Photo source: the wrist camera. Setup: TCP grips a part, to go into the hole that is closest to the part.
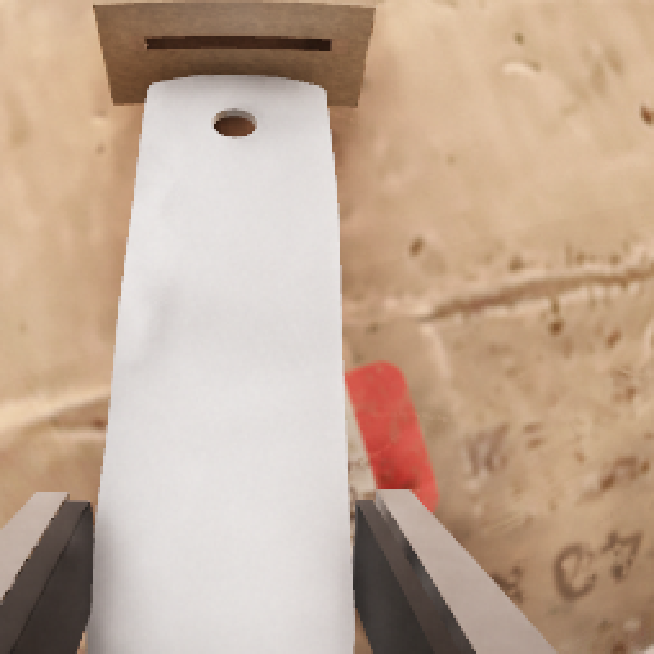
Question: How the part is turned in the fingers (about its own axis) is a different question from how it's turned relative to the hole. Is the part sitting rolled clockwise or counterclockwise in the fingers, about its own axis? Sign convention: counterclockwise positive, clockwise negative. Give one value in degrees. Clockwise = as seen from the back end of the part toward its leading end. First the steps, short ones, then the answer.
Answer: Across its leading end, its midline runs from (180, 77) to (299, 80)
Square in the fingers, that would run from (180, 77) to (299, 80)
So it's rolled about 0°
So: 0

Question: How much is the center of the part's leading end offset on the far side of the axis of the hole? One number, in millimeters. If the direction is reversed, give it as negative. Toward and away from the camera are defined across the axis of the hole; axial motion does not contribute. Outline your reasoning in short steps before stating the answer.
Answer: Leading end at (239, 78), hole at (238, 42)
Gap along the axis ≈ 2.9 mm
Pushed straight in, it lands at (239, 68)
Its miss has a component of 26.3 px away from the camera
Scale that way ≈ 3.88 px/mm
Offset = 26.3 / 3.88 = 6.8 mm
So: 6.8

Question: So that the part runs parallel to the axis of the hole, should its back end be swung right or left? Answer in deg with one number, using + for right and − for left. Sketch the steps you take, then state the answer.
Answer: Leading end at (239, 78)
50 mm back along its center line: (230, 282)
If it were straight, that would be at (234, 301)
The difference has a component of 3.8 px left
At about 6.8 px/mm, that's 3.8 / 6.8 = 0.6 mm
Its back end leans asin(0.6 / 50) = 1° that way, so its leading end points right
So: 1

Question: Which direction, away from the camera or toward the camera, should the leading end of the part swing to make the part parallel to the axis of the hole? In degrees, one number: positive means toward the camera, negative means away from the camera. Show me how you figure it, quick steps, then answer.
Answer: If it were straight, the part would be seen about 42° from end-on
It's seen about 36° from end-on
Its back end leans 42 - 36 = 6° toward the camera, so its leading end points away from the camera
So: 6

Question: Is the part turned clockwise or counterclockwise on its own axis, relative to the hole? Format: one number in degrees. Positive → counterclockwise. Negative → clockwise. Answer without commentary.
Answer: -1

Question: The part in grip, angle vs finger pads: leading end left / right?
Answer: right
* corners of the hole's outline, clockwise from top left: (144, 37), (332, 39), (330, 51), (146, 49)
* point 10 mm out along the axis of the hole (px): (237, 76)
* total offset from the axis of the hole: 6.8 mm
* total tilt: 6°
